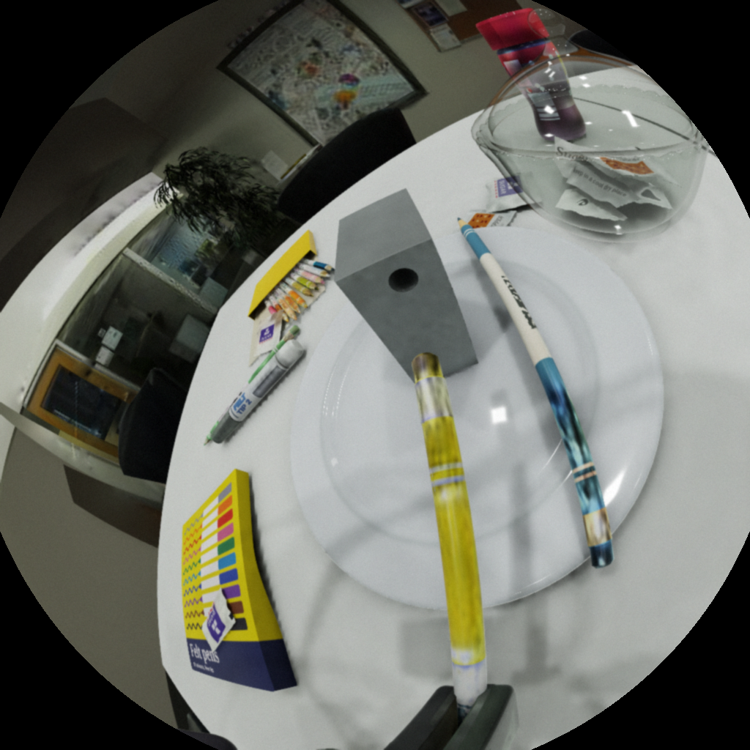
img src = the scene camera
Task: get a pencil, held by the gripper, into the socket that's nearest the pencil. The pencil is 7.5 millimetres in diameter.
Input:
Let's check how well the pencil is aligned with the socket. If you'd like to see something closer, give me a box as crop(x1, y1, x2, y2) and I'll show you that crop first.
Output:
crop(270, 240, 540, 510)
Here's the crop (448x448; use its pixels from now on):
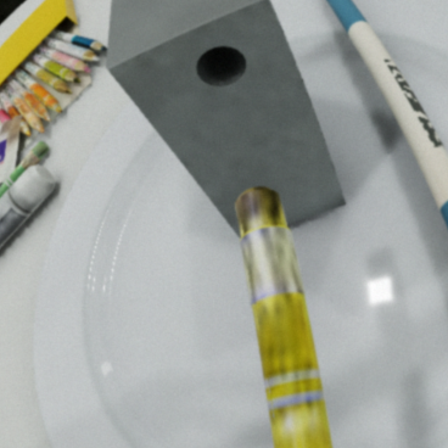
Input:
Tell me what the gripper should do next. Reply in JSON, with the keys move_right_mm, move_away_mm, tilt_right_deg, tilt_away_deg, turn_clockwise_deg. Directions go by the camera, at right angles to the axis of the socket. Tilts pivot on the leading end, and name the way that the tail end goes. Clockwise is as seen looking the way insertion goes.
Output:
{"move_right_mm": -0.9, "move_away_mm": -5.4, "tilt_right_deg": -1, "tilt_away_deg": -7, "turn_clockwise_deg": 0}
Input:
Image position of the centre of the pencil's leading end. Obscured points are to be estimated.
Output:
[256, 196]
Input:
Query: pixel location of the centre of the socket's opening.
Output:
[221, 67]
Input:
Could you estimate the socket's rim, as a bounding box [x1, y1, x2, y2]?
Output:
[196, 46, 246, 86]
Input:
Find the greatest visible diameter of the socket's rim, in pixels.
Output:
50
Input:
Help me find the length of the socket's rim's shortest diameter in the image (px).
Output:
39
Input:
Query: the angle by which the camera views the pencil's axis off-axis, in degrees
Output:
60
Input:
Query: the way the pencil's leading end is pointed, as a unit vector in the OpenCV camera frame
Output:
[-0.10, -0.88, 0.47]
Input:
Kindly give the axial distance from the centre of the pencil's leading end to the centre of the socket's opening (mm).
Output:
25.4
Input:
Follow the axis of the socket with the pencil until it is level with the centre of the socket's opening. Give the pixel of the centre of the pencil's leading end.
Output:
[231, 88]
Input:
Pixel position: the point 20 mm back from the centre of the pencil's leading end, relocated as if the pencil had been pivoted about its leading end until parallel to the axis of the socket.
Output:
[280, 320]
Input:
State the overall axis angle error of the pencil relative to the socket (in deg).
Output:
7
